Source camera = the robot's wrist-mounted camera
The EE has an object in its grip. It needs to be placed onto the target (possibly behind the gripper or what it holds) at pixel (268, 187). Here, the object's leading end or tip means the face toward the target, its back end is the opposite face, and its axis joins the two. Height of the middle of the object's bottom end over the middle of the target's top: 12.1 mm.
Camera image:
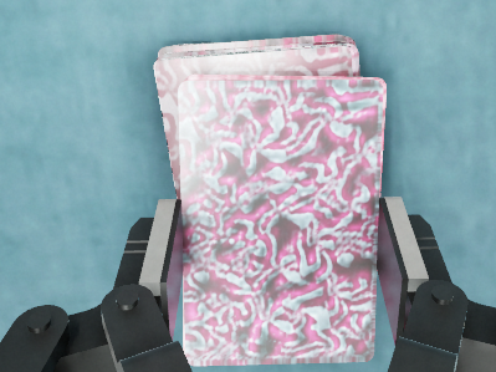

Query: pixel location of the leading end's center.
(281, 222)
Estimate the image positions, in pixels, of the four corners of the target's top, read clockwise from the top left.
(152, 59), (354, 43), (370, 299), (195, 309)
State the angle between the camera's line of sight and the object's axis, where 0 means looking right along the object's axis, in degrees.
25.7
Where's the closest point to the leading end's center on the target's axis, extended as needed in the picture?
(266, 209)
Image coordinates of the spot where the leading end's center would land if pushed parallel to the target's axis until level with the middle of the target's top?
(282, 199)
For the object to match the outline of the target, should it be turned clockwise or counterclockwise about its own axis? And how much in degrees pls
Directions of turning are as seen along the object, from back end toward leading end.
6.9° counterclockwise
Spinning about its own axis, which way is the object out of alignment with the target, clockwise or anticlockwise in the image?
It's out clockwise.
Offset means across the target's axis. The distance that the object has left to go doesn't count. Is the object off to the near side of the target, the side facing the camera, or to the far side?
far
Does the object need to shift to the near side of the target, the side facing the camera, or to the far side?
near
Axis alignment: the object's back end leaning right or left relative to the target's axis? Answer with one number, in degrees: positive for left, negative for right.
-3.5
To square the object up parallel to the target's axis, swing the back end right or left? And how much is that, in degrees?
3.5° left
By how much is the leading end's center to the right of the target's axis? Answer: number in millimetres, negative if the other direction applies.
4.8
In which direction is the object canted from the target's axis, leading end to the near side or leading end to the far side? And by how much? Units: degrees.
9.1° to the far side
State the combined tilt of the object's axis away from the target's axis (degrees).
9.7
